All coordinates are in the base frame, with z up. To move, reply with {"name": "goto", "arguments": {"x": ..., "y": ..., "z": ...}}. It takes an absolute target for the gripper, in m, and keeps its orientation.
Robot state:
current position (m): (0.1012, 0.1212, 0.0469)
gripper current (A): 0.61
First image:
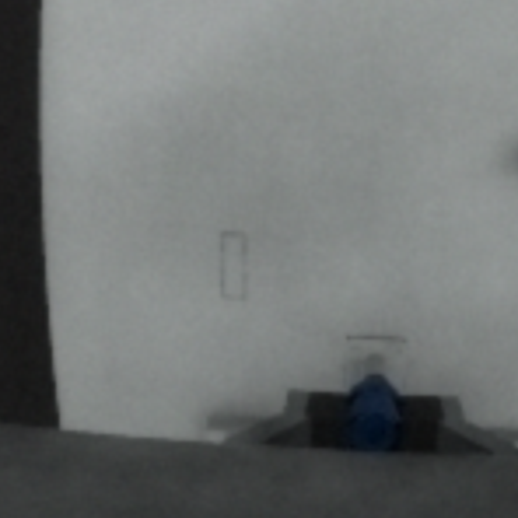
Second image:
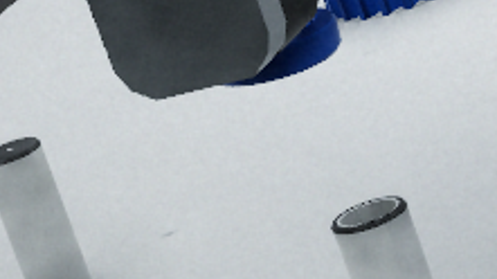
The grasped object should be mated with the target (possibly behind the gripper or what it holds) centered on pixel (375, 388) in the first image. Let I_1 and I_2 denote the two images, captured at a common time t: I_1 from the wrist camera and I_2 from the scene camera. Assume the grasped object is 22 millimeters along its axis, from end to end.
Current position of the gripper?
(0.1012, 0.1212, 0.0469)
